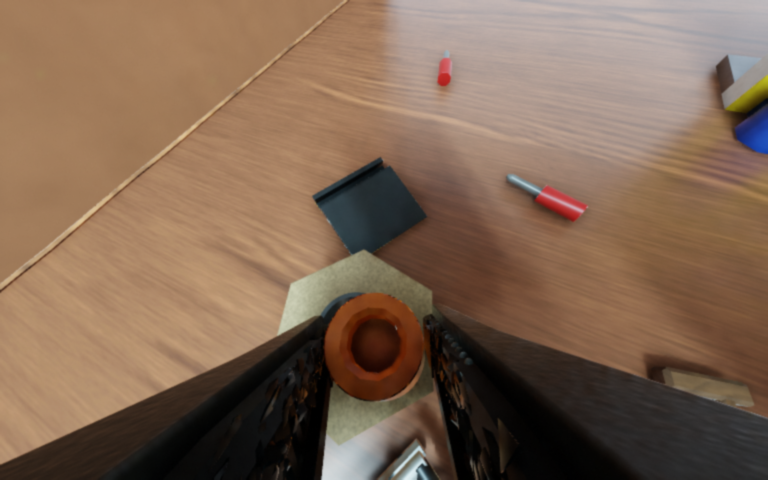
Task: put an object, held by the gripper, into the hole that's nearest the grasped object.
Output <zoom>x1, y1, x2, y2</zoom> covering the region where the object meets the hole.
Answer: <zoom>270, 250, 490, 470</zoom>
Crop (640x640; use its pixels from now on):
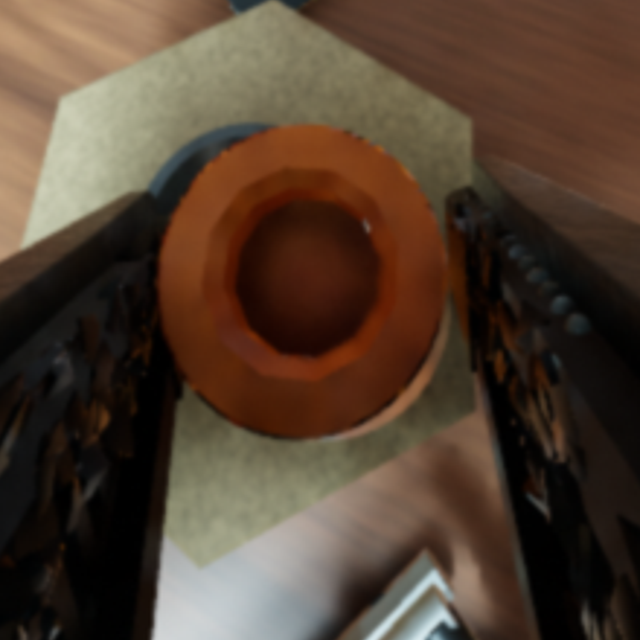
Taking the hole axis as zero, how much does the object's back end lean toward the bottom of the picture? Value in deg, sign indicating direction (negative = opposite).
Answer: -1
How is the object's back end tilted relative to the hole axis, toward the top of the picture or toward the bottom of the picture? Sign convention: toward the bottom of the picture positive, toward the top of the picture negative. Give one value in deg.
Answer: -1
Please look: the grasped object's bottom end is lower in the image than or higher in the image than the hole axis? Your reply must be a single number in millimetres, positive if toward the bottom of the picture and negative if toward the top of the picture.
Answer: 9
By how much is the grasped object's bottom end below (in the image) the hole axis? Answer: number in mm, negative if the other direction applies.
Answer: 9
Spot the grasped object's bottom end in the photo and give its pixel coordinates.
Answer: x=325, y=291
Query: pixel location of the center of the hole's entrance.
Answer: x=242, y=234
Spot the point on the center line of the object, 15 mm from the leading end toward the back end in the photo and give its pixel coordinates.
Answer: x=314, y=280
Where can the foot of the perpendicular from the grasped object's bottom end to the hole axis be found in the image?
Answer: x=209, y=212
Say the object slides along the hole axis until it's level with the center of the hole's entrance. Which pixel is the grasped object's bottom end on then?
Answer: x=339, y=300
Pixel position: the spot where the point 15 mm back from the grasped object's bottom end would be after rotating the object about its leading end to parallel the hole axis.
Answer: x=312, y=282
